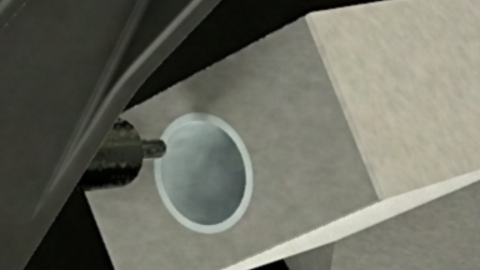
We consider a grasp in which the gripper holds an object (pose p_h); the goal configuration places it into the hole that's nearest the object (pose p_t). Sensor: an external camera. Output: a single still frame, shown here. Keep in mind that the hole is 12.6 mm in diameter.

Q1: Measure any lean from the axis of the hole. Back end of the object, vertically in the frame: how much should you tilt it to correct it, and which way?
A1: 4°, down
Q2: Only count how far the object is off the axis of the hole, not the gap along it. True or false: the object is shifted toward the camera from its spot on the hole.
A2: True
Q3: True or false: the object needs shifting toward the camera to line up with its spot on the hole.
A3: False
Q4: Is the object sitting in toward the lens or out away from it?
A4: in
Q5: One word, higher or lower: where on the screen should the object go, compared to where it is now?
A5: lower
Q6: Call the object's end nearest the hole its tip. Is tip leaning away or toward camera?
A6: away
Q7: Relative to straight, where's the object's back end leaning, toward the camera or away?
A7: It's leaning toward the camera.
